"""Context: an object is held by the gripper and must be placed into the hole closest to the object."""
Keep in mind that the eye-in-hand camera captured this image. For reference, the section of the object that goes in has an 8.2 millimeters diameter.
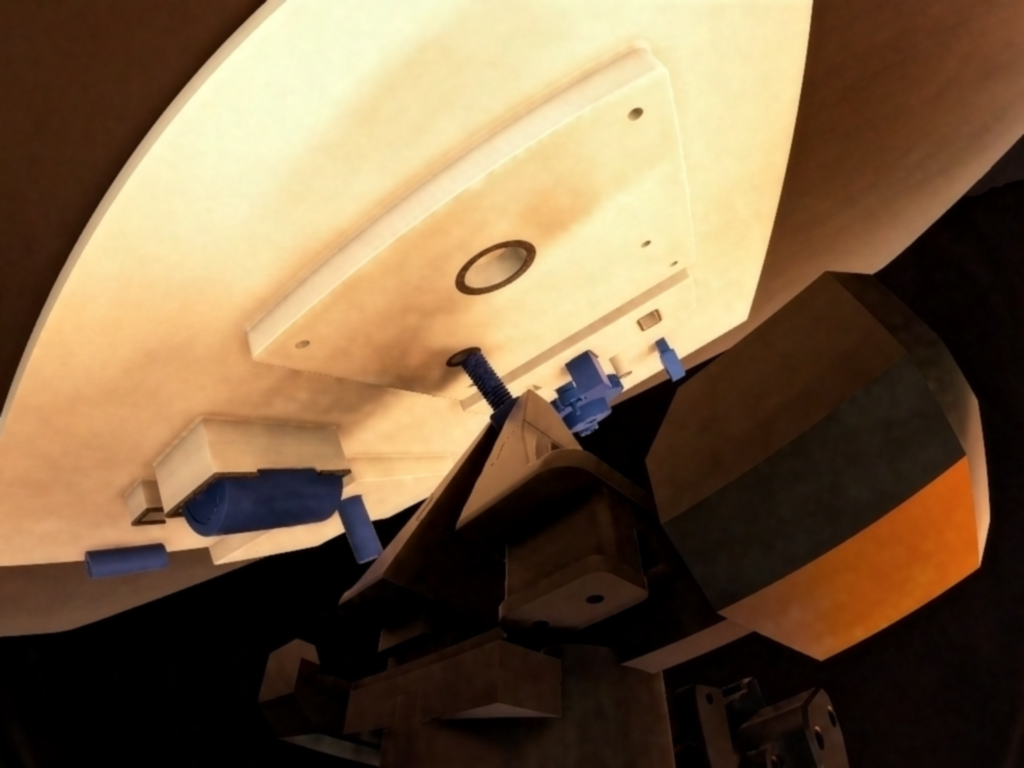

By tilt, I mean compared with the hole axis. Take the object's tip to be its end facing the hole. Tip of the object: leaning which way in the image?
Left
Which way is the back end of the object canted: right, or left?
It's canted right.
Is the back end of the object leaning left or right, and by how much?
Right, 10°
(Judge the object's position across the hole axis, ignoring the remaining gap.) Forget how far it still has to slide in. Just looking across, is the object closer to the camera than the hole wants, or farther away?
closer
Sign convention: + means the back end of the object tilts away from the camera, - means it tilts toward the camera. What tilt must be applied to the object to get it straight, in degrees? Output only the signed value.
-6
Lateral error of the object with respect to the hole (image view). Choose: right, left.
Right
